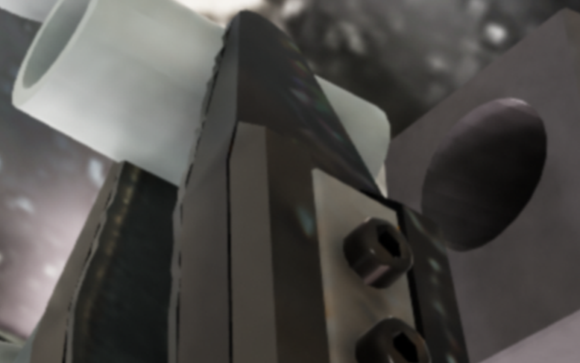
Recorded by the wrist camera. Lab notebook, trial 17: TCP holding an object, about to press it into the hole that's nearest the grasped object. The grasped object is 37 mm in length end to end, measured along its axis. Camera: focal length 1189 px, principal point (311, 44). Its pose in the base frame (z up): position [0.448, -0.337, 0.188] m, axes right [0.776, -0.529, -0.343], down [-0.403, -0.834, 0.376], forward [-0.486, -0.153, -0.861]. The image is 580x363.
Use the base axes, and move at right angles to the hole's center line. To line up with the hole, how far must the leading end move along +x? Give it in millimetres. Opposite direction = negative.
5.1
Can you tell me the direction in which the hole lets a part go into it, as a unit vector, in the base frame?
[0.29, -0.77, -0.57]
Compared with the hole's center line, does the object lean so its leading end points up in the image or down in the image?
down
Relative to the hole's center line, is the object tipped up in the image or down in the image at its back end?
up
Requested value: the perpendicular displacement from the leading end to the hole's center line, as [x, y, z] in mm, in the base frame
[5.1, 2.9, -1.3]
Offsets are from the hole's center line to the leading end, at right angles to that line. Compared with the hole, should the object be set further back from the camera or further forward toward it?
Further forward
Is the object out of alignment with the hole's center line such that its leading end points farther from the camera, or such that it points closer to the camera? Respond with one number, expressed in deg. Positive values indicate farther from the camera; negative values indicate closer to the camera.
-0.8
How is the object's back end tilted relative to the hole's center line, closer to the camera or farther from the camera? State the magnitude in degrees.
farther, 0.8 degrees
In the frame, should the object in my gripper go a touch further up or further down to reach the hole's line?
up
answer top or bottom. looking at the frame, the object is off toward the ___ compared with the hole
bottom
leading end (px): (329, 172)
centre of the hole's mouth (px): (480, 173)
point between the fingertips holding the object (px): (215, 65)
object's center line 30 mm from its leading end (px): (114, 59)
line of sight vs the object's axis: 60.3 degrees
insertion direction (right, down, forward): [0.83, 0.31, 0.47]
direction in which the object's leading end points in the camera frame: [0.78, 0.45, 0.44]
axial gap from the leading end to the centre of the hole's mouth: 19.3 mm
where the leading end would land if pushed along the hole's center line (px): (455, 212)
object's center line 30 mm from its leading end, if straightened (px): (98, 98)
